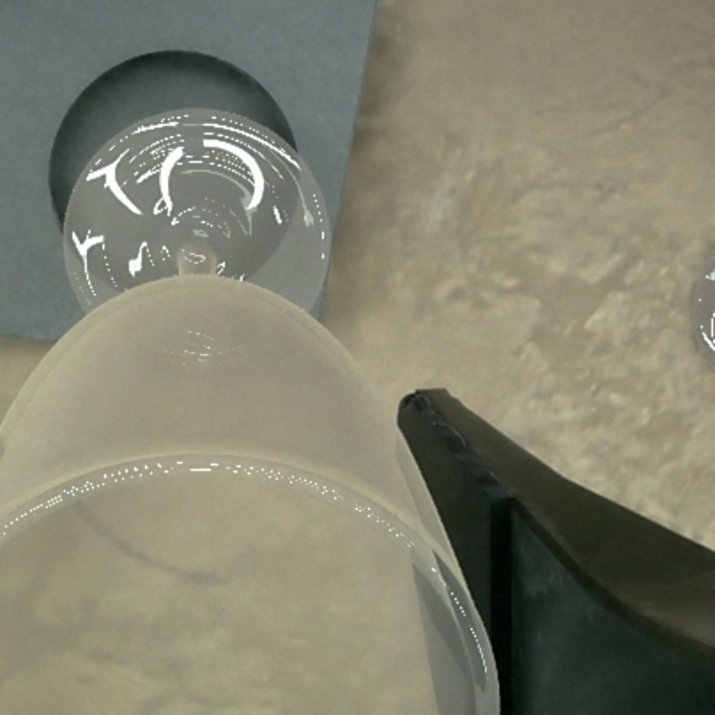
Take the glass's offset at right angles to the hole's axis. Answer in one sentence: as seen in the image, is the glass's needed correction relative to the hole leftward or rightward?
Its needed correction is leftward.
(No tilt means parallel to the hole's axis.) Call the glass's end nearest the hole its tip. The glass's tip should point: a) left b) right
a
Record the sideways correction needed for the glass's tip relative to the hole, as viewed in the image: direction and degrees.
Left, 7°
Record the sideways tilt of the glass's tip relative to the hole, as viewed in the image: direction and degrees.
Right, 7°
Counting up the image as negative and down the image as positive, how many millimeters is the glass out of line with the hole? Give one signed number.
+12.9 mm
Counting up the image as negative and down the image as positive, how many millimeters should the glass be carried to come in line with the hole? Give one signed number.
-12.9 mm
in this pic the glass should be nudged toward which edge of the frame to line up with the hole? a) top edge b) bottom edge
a
